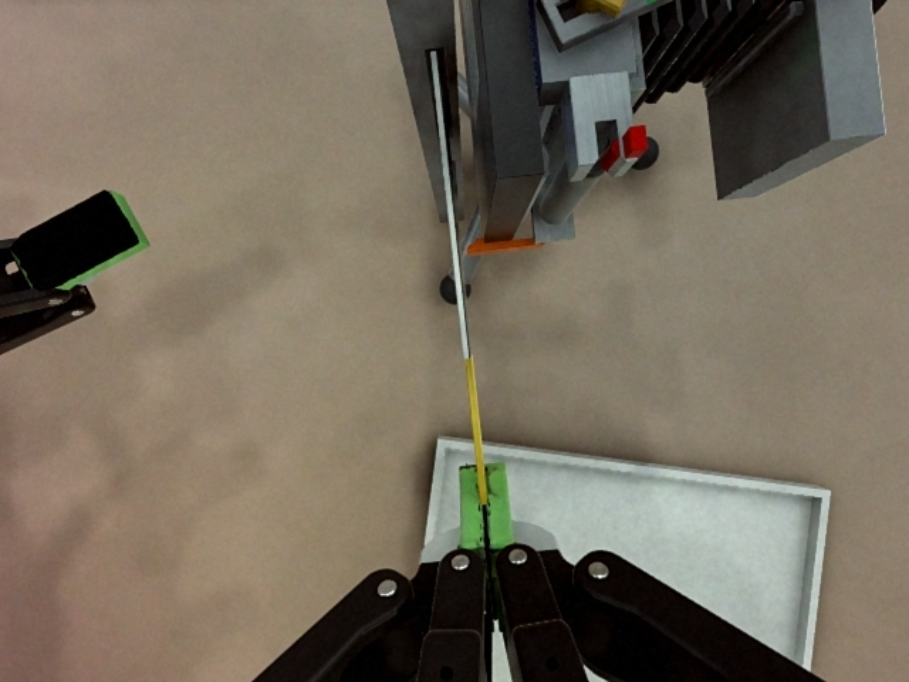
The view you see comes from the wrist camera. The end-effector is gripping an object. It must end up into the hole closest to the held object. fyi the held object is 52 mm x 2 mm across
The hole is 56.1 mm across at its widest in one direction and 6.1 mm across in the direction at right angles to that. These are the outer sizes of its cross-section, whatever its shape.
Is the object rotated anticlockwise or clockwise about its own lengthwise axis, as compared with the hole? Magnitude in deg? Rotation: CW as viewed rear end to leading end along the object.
Anticlockwise, 1°
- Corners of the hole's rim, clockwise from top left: (424, 49), (445, 46), (453, 138), (438, 139)
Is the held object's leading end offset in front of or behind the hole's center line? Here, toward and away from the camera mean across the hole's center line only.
In front
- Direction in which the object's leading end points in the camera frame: [-0.11, -0.99, 0.02]
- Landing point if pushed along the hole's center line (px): (441, 98)
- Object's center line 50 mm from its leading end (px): (456, 245)
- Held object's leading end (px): (441, 100)
